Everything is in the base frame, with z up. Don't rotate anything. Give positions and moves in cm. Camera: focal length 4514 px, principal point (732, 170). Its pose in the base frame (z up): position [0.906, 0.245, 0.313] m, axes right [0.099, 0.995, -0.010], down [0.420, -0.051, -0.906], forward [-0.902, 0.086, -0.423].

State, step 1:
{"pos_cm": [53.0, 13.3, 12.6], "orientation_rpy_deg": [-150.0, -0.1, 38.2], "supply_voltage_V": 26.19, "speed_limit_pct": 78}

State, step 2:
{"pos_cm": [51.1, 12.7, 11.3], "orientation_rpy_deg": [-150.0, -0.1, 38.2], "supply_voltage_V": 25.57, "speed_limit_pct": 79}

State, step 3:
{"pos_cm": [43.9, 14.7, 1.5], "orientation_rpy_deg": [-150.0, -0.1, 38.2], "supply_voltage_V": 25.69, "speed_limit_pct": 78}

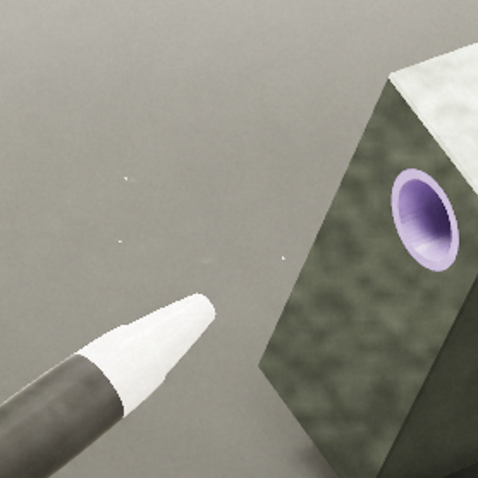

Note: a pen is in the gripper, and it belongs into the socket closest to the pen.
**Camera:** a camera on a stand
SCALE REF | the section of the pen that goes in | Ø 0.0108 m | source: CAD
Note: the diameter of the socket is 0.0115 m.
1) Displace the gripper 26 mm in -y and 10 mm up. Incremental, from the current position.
[0.0, -2.6, 1.0]
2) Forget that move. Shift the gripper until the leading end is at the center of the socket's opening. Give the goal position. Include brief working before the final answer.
Now at [43.9, 14.7, 1.5]
Move by [-1.6, 2.9, 0.3]
x: 43.9 - 1.6 = 42.3
y: 14.7 + 2.9 = 17.6
z: 1.5 + 0.3 = 1.8
So: [42.3, 17.6, 1.8]
